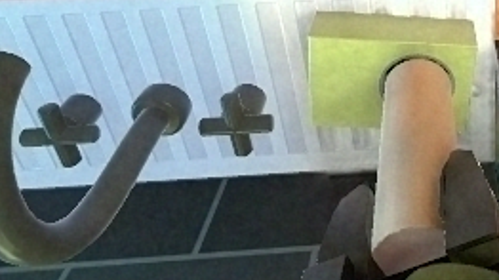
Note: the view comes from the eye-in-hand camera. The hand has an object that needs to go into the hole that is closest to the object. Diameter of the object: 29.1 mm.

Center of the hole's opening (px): [417, 86]
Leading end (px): [418, 87]
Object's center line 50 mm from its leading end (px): [418, 167]
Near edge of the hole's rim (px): [417, 56]
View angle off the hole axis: 36 degrees
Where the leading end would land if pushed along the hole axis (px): [418, 74]
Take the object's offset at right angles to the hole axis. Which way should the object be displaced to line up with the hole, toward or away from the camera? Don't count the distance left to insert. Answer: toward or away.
away
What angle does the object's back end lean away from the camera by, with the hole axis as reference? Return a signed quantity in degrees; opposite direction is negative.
-1
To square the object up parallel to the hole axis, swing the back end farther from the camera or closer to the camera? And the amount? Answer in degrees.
Farther, 1 degree
